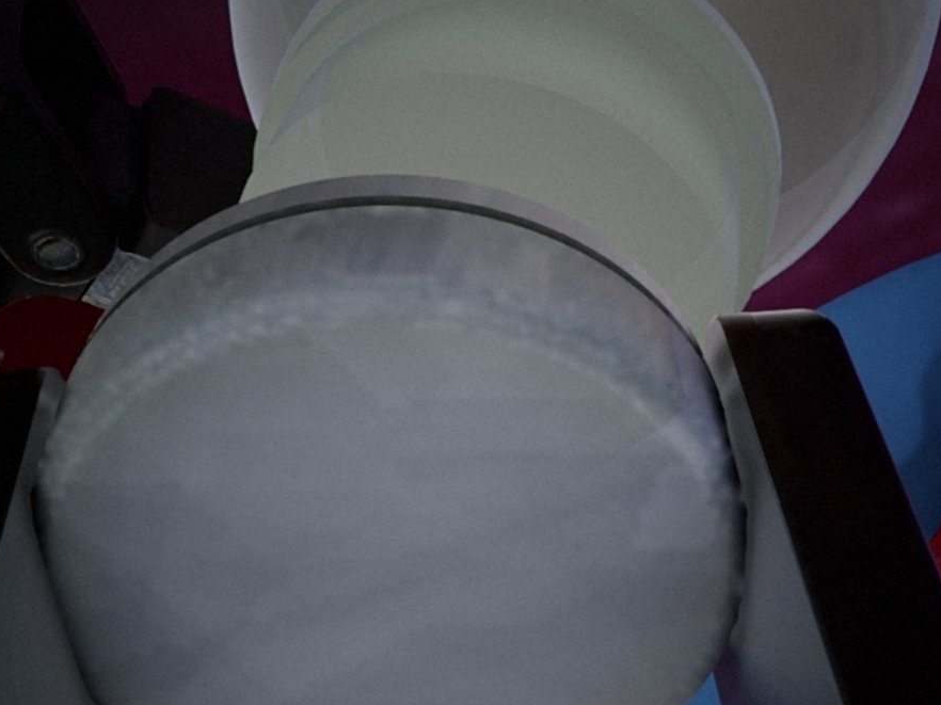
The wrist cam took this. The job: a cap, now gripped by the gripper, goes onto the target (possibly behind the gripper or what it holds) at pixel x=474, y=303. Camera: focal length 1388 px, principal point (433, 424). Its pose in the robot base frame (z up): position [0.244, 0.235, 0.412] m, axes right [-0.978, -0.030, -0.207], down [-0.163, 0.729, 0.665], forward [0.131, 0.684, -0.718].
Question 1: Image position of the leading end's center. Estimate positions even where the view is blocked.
(394, 468)
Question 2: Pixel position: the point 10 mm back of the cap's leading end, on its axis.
(390, 580)
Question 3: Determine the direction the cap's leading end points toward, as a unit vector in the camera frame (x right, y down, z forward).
[0.00, -0.59, 0.81]
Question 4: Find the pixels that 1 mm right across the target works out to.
14.5
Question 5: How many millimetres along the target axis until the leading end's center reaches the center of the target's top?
17 mm
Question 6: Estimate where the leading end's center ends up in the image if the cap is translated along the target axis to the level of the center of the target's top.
(450, 301)
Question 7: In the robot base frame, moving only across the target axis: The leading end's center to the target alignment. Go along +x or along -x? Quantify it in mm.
2 mm -x
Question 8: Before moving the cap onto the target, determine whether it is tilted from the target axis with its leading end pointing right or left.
left
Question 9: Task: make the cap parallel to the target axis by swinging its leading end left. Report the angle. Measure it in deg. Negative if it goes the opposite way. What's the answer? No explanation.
-10
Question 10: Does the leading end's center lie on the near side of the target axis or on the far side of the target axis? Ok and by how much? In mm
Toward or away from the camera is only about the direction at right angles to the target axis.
0 mm
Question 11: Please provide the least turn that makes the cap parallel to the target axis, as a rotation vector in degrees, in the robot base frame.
[-7, 12, 0]
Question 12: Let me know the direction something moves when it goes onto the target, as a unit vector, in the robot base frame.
[0.00, 0.00, -1.00]
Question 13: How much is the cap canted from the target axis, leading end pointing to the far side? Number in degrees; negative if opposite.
9
